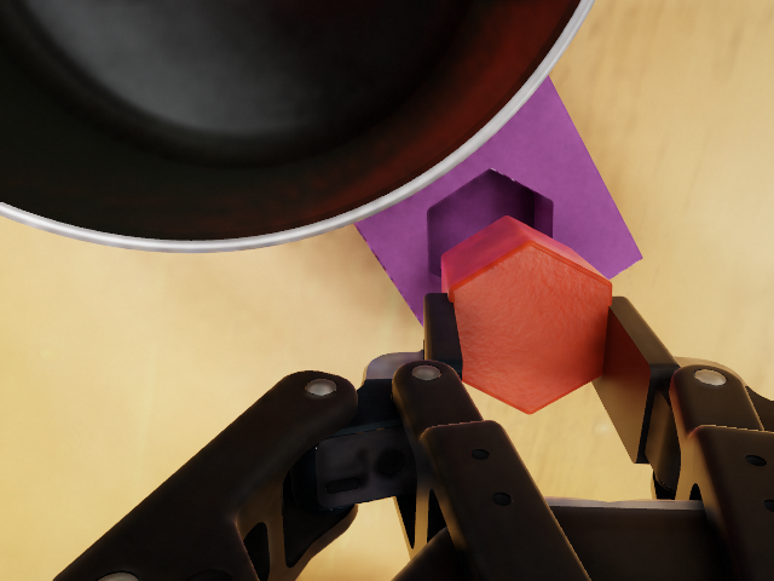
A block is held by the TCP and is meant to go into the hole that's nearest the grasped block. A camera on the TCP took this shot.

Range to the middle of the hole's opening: 20.2 cm
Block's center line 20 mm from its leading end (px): [517, 307]
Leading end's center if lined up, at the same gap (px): [500, 250]
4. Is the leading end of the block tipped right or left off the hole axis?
Right
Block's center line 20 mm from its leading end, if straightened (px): [528, 310]
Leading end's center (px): [506, 288]
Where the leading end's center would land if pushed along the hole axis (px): [496, 278]
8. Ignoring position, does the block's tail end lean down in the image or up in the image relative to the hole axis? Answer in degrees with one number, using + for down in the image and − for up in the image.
-3
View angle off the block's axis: 17°
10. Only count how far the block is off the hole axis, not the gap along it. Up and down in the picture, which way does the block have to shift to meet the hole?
Up
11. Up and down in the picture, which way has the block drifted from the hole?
Down
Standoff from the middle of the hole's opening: 10 mm
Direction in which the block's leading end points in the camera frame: [0.03, -0.25, 0.97]
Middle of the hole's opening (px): [490, 241]
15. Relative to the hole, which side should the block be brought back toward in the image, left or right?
Left
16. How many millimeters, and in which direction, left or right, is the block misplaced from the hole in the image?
2 mm, right
